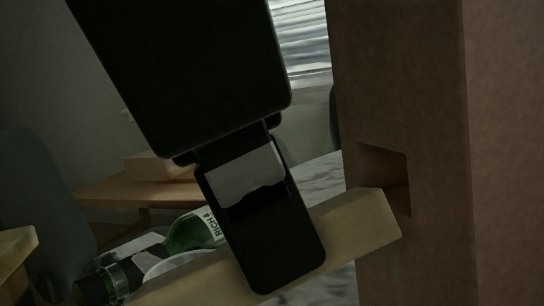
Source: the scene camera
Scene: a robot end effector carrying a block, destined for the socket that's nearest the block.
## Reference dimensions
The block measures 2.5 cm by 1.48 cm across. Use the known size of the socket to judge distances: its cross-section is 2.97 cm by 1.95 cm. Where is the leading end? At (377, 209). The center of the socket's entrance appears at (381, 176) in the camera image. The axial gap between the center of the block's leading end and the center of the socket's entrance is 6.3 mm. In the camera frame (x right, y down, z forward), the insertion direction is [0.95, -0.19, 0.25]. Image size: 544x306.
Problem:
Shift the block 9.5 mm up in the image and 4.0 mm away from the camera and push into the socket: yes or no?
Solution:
No. Swing the block's back end 10° up in the image and 10° towards the camera, pivoting on its leading end. Roll it 15° clockwise, as seen from its back end. Then make that move, and push it straight in.
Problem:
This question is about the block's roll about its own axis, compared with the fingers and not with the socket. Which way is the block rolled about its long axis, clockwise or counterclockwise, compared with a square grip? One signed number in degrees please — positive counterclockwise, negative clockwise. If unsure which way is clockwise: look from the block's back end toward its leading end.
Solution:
12
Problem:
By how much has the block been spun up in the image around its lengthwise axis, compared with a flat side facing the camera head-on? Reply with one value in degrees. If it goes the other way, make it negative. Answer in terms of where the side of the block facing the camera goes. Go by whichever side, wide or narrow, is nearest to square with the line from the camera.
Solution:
-11
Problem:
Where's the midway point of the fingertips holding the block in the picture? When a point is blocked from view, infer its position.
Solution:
(279, 259)
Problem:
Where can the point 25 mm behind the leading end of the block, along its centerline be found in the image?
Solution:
(303, 243)
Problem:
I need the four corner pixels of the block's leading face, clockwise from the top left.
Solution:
(356, 186), (382, 187), (404, 237), (374, 227)
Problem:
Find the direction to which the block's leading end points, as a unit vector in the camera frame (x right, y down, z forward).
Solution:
[0.91, -0.39, 0.10]
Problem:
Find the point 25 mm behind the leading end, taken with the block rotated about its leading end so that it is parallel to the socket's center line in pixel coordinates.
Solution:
(300, 228)
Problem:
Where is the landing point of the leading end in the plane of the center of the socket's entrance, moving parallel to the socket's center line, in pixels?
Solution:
(396, 204)
